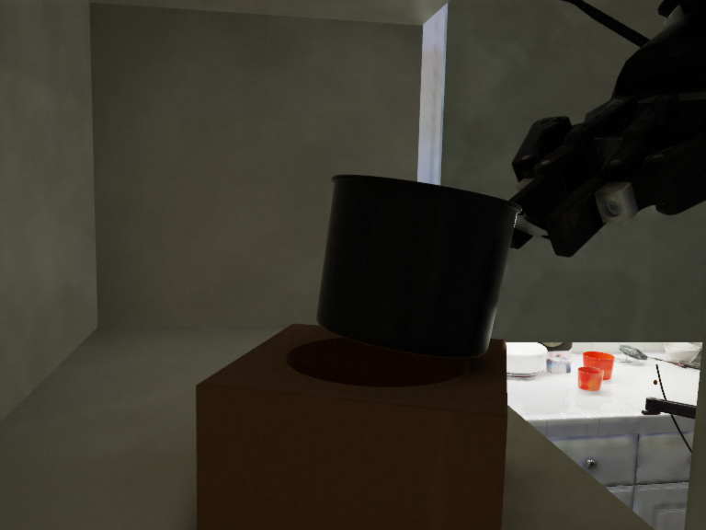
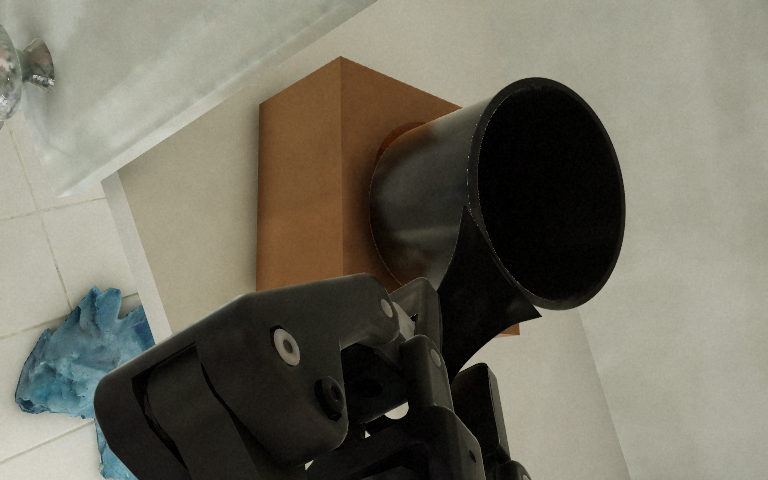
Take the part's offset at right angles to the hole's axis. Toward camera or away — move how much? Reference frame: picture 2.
9.8 mm away from the camera.

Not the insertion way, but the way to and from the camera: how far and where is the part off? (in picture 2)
9.8 mm too close to the camera

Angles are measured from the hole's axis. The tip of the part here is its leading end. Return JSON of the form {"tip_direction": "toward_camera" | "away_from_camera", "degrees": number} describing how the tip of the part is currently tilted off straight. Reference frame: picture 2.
{"tip_direction": "away_from_camera", "degrees": 9}

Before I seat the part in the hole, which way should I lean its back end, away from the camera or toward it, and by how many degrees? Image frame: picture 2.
Away from the camera, by 9 degrees.

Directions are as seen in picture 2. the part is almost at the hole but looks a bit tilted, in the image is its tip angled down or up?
its tip is angled up.

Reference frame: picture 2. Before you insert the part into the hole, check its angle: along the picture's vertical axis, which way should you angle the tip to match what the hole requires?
Down

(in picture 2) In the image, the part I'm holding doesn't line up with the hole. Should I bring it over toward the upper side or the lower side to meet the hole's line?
upper

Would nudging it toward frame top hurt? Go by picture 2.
No

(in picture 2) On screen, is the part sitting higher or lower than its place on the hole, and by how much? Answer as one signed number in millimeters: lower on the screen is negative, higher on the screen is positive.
-3.3 mm
